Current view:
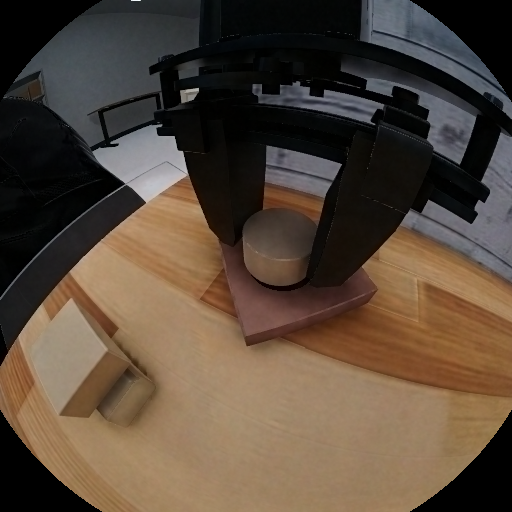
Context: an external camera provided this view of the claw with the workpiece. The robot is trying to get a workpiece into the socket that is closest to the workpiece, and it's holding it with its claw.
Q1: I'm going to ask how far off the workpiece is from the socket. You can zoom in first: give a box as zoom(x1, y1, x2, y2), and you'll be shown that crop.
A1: zoom(210, 200, 340, 330)
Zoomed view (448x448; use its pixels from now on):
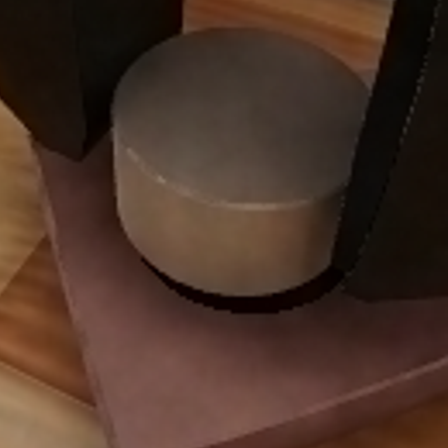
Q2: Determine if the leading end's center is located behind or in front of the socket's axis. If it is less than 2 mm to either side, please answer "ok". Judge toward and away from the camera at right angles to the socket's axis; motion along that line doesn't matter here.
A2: ok
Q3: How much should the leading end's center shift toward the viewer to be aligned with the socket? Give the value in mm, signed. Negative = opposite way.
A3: -0.8
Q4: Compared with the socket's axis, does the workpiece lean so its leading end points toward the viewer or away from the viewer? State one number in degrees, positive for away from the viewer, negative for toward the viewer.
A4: 1.4
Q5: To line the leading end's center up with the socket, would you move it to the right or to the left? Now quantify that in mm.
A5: right, 1.4 mm
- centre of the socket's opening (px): (246, 215)
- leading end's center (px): (236, 198)
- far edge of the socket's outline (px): (256, 136)
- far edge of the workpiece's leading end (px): (247, 119)
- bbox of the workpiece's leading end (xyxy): [117, 118, 352, 299]
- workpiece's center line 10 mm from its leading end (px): (244, 135)
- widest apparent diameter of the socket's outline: 233 px
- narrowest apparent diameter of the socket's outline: 176 px
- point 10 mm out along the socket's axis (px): (255, 154)
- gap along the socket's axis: 3.4 mm
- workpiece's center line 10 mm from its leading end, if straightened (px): (244, 133)
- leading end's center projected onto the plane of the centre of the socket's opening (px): (234, 218)
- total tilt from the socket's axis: 1.4 degrees
